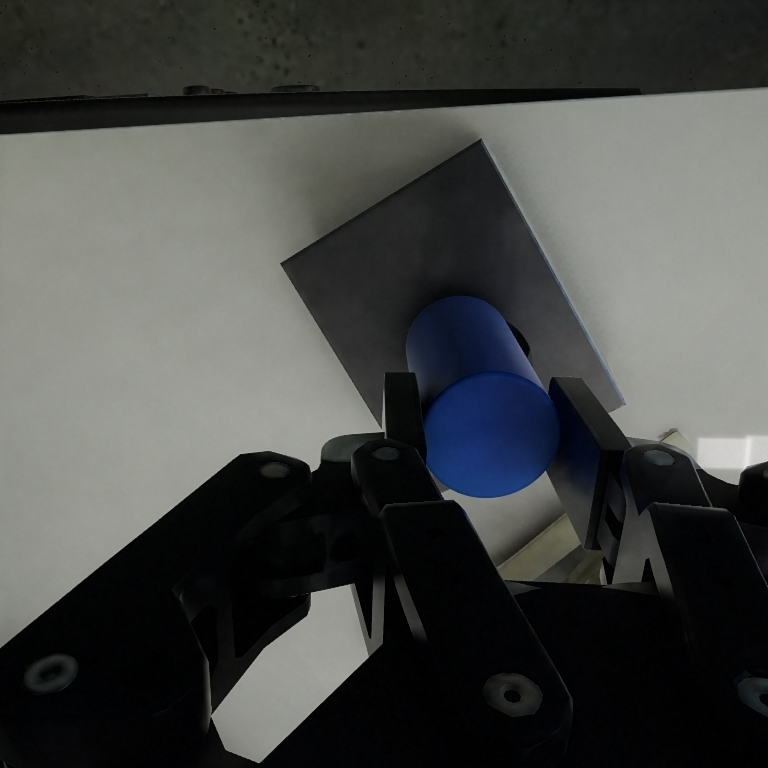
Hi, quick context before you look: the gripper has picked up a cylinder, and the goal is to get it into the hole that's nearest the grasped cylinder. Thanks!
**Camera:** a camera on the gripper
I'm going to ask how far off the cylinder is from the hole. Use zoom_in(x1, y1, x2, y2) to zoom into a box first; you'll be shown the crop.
zoom_in(340, 240, 600, 500)
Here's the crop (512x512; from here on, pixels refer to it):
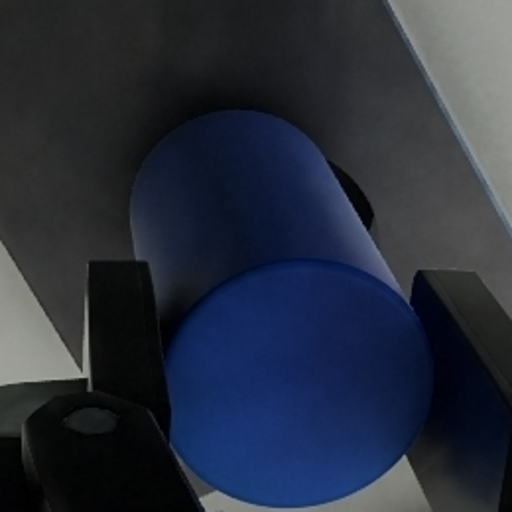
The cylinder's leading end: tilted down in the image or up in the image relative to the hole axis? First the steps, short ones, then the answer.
Leading end at (232,208)
50 mm back along its center line: (281,354)
If it were straight, that would be at (200,313)
The difference has a component of 39.8 px down in the image
At about 8.42 px/mm, that's 39.8 / 8.42 = 4.7 mm
Its rear end leans asin(4.7 / 50) = 5° that way, so its leading end points up in the image
Answer: Up
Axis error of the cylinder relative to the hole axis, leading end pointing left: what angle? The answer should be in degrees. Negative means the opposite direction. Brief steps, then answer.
Leading end at (232,208)
50 mm back along its center line: (281,354)
If it were straight, that would be at (200,313)
The difference has a component of 81.4 px right
At about 8.92 px/mm, that's 81.4 / 8.92 = 9.1 mm
Its rear end leans asin(9.1 / 50) = 10° that way, so its leading end points left
Answer: 10
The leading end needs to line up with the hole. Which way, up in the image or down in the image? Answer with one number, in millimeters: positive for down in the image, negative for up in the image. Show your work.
Leading end at (232,208), hole at (274,248)
Gap along the axis ≈ 3.1 mm
Pushed straight in, it lands at (234,203)
Its miss has a component of 43.0 px up in the image
Scale that way ≈ 6.63 px/mm
Offset = 43.0 / 6.63 = 6.5 mm
Answer: 6.5
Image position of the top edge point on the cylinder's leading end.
(236,108)
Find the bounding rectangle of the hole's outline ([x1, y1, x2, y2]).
[170, 146, 380, 347]
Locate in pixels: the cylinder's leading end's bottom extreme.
(228,304)
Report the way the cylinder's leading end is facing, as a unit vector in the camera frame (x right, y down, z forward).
[-0.02, -0.38, 0.93]
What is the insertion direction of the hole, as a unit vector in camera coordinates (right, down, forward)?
[0.16, -0.28, 0.95]
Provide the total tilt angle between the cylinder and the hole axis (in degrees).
12°
